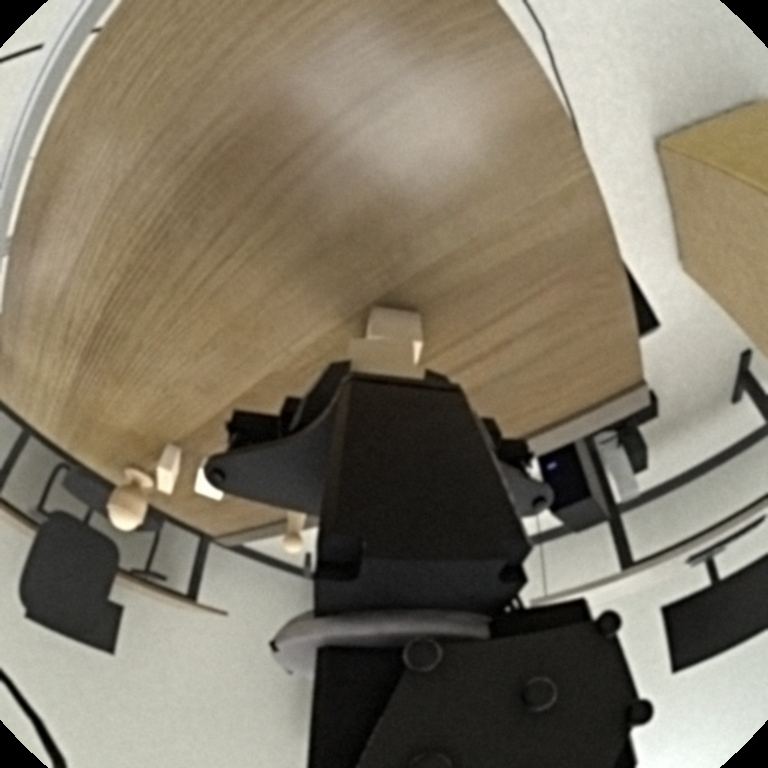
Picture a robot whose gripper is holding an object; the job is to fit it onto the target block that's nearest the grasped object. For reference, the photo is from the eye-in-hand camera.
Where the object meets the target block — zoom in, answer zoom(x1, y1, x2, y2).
zoom(290, 240, 480, 430)
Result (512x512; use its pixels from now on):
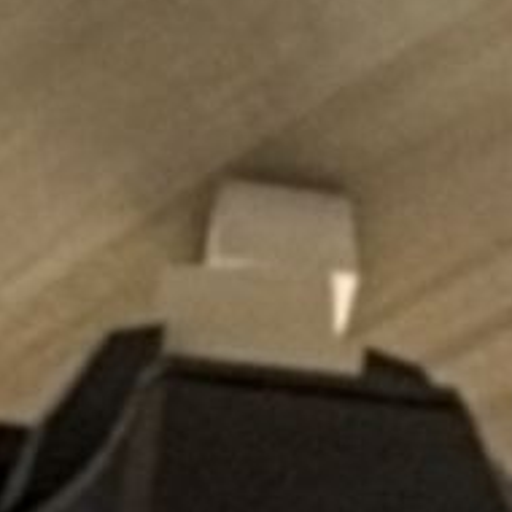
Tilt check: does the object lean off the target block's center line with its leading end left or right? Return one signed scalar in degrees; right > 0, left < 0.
+1
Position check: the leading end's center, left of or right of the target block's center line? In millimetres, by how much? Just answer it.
left, 4.3 mm
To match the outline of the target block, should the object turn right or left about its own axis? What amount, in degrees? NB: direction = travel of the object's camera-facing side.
right, 12°
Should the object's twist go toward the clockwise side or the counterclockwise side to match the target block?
clockwise
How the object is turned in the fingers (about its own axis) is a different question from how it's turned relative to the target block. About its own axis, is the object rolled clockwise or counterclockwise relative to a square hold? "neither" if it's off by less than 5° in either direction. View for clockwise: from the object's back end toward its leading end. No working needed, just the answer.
counterclockwise
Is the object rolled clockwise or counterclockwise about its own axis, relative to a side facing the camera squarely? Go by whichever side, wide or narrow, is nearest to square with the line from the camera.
counterclockwise
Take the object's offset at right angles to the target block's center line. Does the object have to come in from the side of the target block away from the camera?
No
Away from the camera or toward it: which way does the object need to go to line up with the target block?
away
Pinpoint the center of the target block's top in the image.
(274, 320)
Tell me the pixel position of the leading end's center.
(250, 329)
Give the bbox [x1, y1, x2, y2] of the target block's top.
[195, 255, 359, 378]
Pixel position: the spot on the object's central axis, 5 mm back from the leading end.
(249, 348)
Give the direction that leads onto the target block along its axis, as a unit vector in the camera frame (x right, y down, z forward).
[0.01, -0.71, 0.71]
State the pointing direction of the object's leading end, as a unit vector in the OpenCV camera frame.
[0.02, -0.69, 0.72]
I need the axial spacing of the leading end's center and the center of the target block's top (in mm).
21.9 mm
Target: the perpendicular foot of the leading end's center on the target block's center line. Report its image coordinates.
(274, 398)
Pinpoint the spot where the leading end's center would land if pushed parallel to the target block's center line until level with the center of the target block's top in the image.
(252, 252)
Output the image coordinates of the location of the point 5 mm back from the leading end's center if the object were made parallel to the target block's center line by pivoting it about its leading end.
(250, 348)
